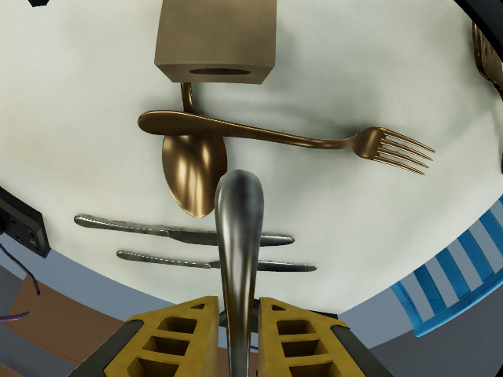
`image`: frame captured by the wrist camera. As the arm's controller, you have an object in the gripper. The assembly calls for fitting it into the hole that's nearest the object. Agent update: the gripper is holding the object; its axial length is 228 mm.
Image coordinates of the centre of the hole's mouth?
x=219, y=71
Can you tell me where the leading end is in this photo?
x=240, y=168
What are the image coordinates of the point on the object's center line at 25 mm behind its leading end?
x=238, y=241
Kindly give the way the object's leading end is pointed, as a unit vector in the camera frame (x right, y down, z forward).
[0.03, -1.00, -0.02]
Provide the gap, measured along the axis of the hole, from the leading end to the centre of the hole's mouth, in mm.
31.8
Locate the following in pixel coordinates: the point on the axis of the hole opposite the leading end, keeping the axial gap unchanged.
x=215, y=170
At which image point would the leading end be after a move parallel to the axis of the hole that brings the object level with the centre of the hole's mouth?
x=244, y=76
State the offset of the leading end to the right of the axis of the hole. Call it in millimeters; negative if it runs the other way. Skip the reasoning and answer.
8.1
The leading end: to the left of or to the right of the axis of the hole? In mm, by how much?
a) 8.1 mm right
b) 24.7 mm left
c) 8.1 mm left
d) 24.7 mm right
a
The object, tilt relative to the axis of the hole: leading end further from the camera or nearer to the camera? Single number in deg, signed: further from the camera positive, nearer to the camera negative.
11.3
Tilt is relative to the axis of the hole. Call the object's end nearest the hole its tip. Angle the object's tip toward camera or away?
toward
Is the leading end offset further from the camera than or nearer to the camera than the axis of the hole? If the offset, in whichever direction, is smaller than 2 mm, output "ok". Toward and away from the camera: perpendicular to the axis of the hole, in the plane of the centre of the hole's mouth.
Further
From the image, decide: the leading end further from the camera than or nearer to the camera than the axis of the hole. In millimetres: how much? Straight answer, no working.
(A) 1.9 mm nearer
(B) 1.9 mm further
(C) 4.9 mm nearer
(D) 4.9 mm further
D
